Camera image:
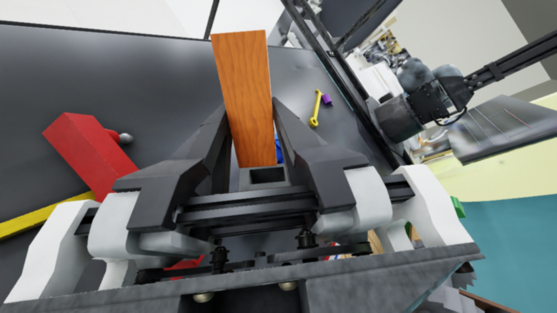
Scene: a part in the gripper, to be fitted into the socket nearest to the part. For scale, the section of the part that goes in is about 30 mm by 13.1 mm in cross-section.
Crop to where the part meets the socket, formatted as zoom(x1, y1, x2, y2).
zoom(120, 0, 400, 280)
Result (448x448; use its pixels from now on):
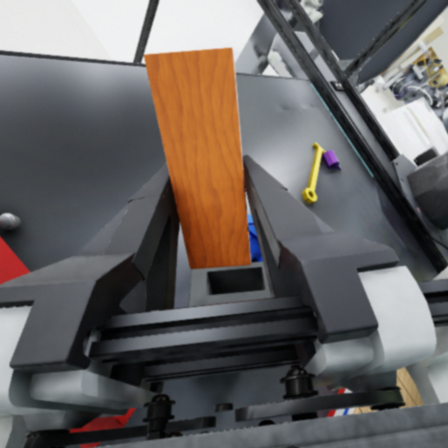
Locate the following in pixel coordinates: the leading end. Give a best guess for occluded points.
(221, 263)
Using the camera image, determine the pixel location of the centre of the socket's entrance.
(235, 280)
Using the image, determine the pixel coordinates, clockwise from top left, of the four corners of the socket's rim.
(206, 271), (261, 266), (265, 290), (205, 295)
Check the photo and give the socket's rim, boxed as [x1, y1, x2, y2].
[205, 266, 265, 295]
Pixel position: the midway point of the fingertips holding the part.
(212, 175)
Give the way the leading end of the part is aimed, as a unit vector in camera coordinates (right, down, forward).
[0.07, 0.90, 0.42]
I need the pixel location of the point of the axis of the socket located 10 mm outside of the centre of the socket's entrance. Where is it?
(233, 270)
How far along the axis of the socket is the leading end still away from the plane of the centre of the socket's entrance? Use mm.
26.1 mm
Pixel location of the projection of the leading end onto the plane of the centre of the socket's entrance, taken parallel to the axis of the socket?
(226, 292)
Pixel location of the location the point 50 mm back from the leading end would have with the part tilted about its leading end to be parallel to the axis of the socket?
(205, 174)
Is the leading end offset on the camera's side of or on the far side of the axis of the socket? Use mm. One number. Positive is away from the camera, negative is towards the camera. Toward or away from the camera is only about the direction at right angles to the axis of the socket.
-7.6
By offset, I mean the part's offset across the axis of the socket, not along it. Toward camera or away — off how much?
7.6 mm toward the camera.
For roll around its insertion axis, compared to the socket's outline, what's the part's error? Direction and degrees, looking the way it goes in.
Clockwise 3.0°
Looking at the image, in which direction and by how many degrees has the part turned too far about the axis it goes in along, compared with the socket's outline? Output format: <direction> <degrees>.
clockwise 3.0
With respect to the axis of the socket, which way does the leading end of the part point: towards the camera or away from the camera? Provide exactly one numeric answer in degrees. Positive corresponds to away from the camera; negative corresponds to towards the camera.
-21.3
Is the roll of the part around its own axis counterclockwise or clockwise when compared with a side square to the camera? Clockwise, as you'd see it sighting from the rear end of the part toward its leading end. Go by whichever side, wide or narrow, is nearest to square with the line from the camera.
clockwise
